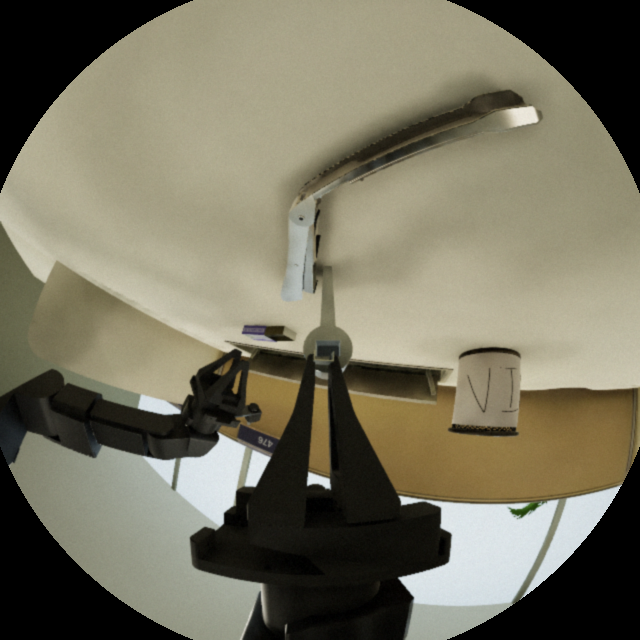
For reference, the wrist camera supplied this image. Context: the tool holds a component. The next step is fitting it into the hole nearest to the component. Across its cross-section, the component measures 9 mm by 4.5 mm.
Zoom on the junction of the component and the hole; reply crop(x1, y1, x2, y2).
crop(260, 320, 360, 420)
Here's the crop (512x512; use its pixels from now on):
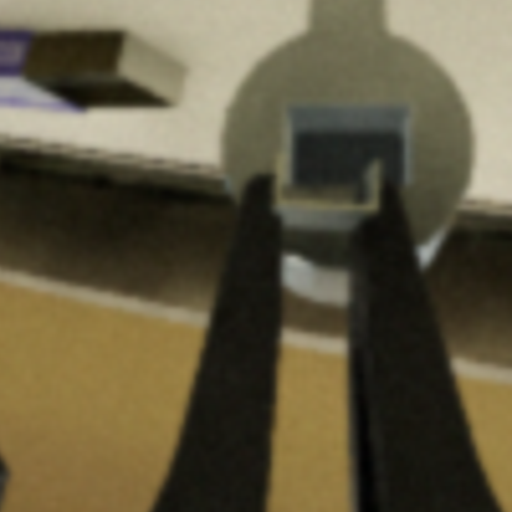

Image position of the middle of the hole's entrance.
(348, 144)

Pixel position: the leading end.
(315, 207)

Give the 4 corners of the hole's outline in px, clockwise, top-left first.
(286, 104), (409, 104), (411, 185), (285, 185)

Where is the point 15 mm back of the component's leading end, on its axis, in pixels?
(322, 193)

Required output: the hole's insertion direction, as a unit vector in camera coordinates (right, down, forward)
[0.02, 0.34, 0.94]

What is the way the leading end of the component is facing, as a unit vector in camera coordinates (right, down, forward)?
[-0.04, 0.25, 0.97]

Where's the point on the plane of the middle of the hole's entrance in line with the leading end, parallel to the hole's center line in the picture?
(315, 208)

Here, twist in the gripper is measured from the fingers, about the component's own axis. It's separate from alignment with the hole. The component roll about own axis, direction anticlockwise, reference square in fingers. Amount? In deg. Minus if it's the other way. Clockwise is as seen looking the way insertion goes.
-2

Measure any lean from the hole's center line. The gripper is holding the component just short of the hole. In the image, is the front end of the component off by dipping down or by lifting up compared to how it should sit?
up

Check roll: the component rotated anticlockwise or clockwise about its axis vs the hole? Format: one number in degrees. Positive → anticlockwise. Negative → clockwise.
-3

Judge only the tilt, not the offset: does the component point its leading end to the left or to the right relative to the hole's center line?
Left

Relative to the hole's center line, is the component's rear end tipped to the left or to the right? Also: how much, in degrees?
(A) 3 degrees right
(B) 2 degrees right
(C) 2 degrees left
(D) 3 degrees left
A

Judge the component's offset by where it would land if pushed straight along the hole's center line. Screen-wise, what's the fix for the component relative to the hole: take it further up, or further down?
Take it further up on the screen.
